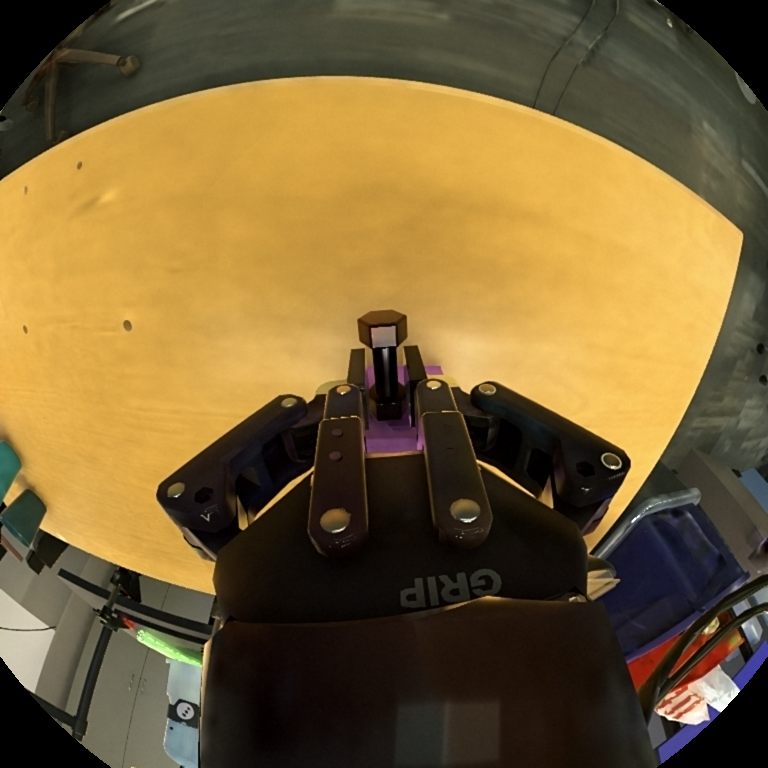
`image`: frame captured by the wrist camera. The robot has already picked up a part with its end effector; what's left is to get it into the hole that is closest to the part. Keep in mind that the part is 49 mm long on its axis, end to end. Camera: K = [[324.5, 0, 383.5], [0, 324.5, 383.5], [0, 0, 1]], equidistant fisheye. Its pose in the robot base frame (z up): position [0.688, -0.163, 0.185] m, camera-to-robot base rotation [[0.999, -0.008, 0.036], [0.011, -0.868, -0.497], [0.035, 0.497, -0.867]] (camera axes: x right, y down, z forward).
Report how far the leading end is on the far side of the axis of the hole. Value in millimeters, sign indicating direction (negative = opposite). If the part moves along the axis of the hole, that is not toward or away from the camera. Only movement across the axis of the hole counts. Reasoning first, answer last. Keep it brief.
Leading end at x=388, y=410, hole at x=406, y=415
Gap along the axis ≈ 1.4 mm
Pushed straight in, it lands at x=388, y=412
Its miss has a component of 1.6 px to the far side
Scale that way ≈ 1.15 px/mm
Offset = 1.6 / 1.15 = 1.4 mm
Final answer: 1.4
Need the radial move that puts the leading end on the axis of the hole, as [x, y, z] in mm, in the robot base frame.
[8.6, 0.0, 2.2]
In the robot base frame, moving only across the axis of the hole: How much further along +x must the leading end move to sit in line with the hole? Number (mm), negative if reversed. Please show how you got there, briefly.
Move right ≈ 8.7 mm, along [1.00, 0.00, 0.09]
Move to the far side ≈ -1.4 mm, along [0.09, 0.00, -1.00]
x: 8.7 × 1.0 + -1.4 × 0.09 = 8.6 mm
Final answer: 8.6
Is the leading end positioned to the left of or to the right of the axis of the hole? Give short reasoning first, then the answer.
Leading end at x=388, y=410, hole at x=406, y=415
Gap along the axis ≈ 1.4 mm
Pushed straight in, it lands at x=388, y=412
Its miss has a component of 17.5 px left
Scale that way ≈ 2.01 px/mm
Offset = 17.5 / 2.01 = 8.7 mm
Final answer: Left
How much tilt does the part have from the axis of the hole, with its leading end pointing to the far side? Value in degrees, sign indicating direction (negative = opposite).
2
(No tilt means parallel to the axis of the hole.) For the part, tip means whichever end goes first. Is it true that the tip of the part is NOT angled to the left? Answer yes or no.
yes
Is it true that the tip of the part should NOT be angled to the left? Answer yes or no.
no
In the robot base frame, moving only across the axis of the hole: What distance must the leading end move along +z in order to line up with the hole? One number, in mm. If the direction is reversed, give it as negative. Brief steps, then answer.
Move right ≈ 8.7 mm, along [1.00, 0.00, 0.09]
Move to the far side ≈ -1.4 mm, along [0.09, 0.00, -1.00]
z: 8.7 × 0.09 + -1.4 × -1.0 = 2.2 mm
Final answer: 2.2
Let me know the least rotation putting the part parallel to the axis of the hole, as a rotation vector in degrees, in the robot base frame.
[-2, 0, -4]
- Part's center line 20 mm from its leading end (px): x=386, y=375
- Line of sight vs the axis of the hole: 55 degrees
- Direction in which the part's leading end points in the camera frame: [0.06, 0.85, 0.52]
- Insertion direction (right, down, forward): [-0.01, 0.87, 0.50]
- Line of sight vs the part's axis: 54 degrees
